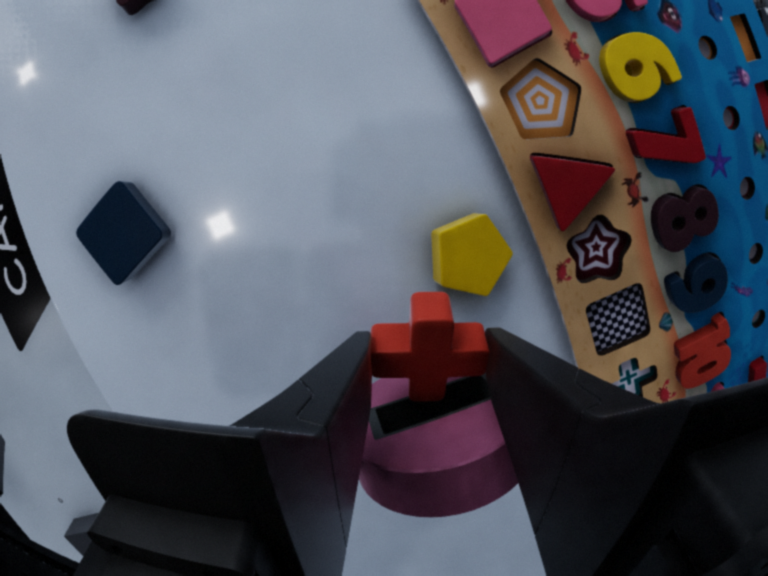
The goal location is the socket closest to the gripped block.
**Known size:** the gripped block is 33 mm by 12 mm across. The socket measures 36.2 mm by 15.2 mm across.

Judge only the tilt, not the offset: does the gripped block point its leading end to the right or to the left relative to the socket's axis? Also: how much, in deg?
left, 12°
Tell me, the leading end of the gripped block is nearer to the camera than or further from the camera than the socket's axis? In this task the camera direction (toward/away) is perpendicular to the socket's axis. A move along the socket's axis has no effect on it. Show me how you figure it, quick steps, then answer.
Leading end at (425, 387), socket at (435, 402)
Gap along the axis ≈ 3.8 mm
Pushed straight in, it lands at (427, 397)
Its miss has a component of 7.0 px further from the camera
Scale that way ≈ 1.69 px/mm
Offset = 7.0 / 1.69 = 4.1 mm
Final answer: further
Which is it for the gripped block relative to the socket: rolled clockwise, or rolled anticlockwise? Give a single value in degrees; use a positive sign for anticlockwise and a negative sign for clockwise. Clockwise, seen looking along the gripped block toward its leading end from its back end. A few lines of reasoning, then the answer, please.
Across its leading end, its midline runs from (408, 387) to (441, 386)
Matched to the socket, that would run from (409, 390) to (440, 383)
So it's rolled about 15° clockwise
Final answer: -15
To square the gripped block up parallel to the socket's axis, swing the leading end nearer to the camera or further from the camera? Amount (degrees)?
nearer, 21°
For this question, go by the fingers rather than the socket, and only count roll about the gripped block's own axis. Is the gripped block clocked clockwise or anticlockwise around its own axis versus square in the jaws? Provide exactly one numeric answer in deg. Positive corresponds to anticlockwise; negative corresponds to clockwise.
-1
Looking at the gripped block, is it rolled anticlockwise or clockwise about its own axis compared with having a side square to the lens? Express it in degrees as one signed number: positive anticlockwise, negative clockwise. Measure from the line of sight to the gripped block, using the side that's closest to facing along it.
7
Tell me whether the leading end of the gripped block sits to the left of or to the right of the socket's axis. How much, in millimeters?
left, 1.9 mm
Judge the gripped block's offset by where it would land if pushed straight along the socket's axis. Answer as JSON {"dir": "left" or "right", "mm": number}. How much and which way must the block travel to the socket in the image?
{"dir": "right", "mm": 1.9}
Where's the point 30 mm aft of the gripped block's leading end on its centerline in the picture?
(431, 313)
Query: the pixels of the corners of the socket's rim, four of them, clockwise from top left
(375, 409), (478, 373), (498, 393), (383, 434)
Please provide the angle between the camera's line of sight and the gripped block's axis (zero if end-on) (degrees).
40°
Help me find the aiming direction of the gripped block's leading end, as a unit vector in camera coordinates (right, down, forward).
[0.02, 0.81, 0.59]
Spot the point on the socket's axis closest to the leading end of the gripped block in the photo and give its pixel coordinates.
(432, 392)
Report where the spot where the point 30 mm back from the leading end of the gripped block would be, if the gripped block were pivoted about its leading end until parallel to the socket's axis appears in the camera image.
(403, 298)
